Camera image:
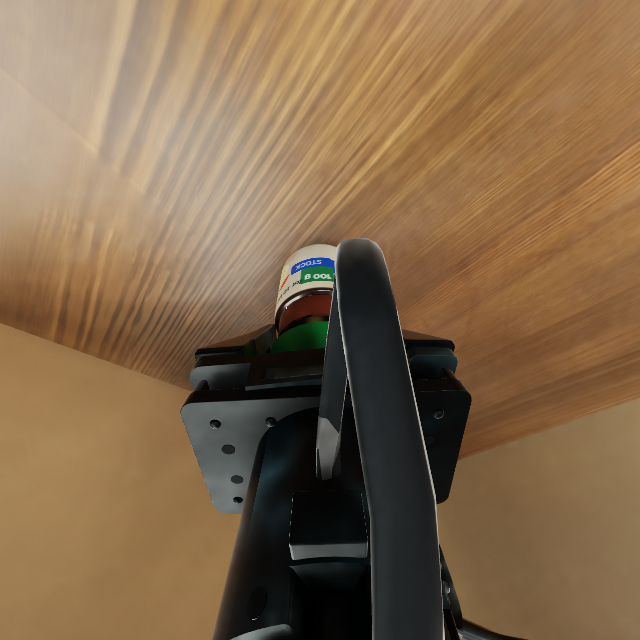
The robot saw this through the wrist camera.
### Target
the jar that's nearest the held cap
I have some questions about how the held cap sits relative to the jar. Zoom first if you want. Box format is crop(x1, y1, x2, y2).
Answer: crop(240, 230, 420, 410)
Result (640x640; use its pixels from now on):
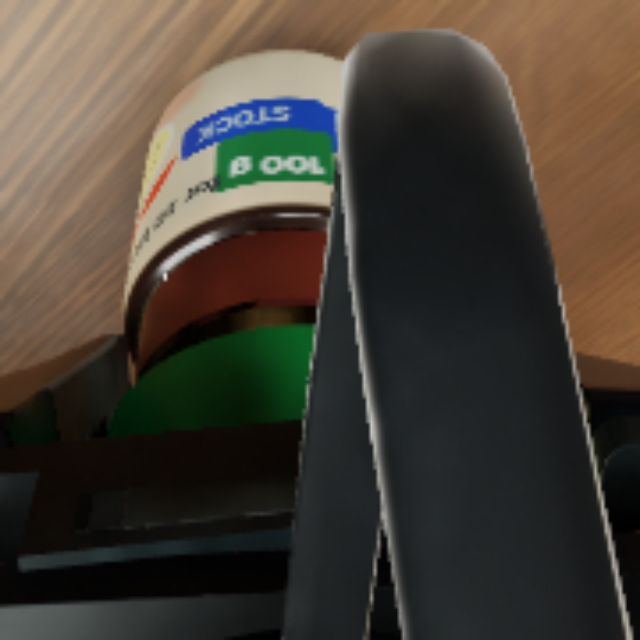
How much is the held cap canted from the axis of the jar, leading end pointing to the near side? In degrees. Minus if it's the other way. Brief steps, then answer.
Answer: Leading end at (296, 452)
10 mm back along its center line: (298, 500)
If it were straight, that would be at (298, 498)
The difference has a component of 1.8 px to the far side
At about 3.5 px/mm, that's 1.8 / 3.5 = 0.5 mm
Its back end leans asin(0.5 / 10) = 3° that way, so its leading end points to the near side
Answer: 3
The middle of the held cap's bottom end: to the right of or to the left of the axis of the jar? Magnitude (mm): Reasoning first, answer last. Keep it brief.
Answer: Leading end at (296, 452), jar at (290, 414)
Gap along the axis ≈ 9.5 mm
Pushed straight on, it lands at (295, 412)
Its miss has a component of 4.6 px right
Scale that way ≈ 5.36 px/mm
Offset = 4.6 / 5.36 = 0.9 mm
Answer: 0.9 mm right
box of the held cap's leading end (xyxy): [108, 324, 484, 550]
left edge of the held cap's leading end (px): (109, 458)
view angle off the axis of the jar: 49 degrees
